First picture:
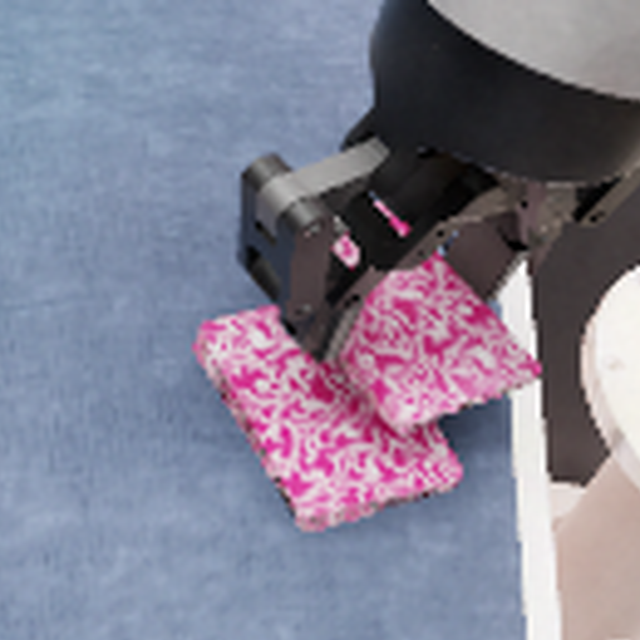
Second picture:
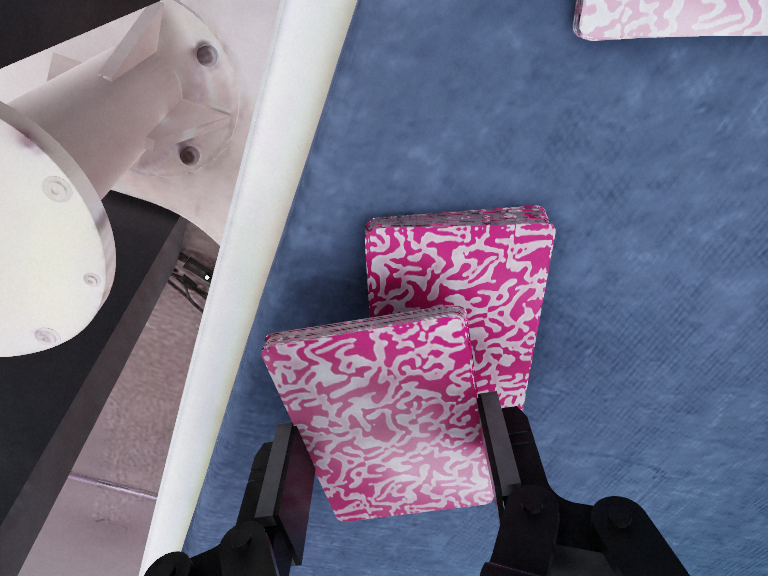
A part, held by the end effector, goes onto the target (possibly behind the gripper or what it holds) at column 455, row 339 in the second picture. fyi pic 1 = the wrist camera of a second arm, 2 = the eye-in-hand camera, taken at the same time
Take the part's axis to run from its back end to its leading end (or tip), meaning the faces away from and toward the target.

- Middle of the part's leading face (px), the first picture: (390, 313)
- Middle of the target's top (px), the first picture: (330, 395)
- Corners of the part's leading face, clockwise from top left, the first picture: (236, 255), (382, 206), (541, 381), (397, 435)
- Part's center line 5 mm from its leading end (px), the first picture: (393, 305)
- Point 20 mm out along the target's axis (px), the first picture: (339, 365)
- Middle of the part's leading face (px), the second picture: (391, 422)
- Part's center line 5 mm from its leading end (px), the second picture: (391, 434)
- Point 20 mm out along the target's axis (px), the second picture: (465, 379)
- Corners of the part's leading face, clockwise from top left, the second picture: (261, 334), (464, 301), (493, 492), (338, 510)
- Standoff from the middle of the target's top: 24 mm
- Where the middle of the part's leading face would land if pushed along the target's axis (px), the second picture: (387, 372)
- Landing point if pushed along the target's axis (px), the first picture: (377, 350)
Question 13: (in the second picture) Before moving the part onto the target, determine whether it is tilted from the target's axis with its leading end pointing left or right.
Right
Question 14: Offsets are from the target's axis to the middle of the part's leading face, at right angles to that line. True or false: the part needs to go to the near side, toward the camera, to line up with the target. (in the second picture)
True
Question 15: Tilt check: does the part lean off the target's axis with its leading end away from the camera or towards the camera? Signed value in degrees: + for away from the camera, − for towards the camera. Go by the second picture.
-0.3
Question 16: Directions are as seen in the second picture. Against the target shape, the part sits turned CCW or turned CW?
CCW
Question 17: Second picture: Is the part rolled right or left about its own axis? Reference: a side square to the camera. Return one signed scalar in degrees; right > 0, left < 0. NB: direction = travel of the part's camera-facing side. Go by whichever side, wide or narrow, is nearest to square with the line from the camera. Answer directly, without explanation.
-10.9
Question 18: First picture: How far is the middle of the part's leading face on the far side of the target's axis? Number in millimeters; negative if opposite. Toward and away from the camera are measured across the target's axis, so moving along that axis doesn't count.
26
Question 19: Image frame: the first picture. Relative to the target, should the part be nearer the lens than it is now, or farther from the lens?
Nearer
